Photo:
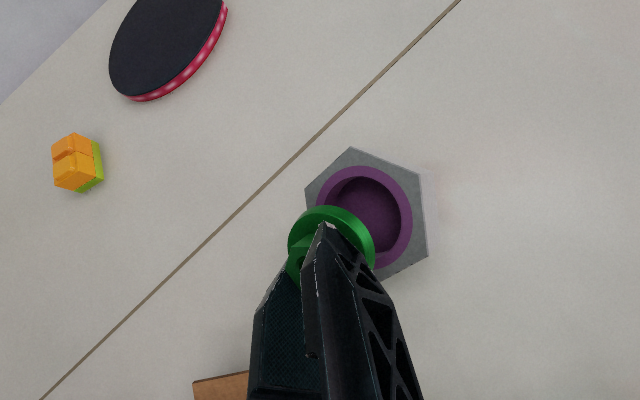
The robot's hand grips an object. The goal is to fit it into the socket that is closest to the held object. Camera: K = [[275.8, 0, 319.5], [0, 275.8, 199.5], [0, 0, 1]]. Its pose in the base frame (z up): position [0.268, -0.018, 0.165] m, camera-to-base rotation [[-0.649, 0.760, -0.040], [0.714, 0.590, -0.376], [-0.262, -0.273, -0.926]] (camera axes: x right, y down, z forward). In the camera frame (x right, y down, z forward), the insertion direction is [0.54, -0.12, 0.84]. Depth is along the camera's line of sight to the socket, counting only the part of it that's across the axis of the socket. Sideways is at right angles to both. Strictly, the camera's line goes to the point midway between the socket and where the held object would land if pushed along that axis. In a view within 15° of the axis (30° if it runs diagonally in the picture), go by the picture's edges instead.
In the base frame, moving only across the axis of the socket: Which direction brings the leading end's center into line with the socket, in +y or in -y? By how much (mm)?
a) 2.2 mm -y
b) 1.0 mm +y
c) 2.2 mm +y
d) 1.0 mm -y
a
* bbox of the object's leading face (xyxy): [292, 204, 375, 290]
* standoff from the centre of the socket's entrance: 20.8 mm

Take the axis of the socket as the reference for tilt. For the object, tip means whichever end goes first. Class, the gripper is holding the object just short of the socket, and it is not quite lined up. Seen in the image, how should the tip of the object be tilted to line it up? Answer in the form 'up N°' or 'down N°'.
down 9°

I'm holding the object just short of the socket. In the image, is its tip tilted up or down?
Up

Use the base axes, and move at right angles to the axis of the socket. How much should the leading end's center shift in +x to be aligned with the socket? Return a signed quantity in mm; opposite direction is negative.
-10.2

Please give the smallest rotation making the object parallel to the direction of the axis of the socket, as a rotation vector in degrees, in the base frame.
[8, -2, -4]

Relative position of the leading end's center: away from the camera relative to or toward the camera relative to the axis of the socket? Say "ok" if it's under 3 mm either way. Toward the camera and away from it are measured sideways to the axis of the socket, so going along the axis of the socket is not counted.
away
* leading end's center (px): (330,248)

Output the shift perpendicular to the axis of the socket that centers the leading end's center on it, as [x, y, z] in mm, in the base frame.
[-10.2, -2.2, 5.4]
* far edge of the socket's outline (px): (327,234)
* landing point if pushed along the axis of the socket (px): (350,238)
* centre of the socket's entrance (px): (358,218)
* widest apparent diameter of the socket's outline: 86 px
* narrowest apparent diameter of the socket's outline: 76 px
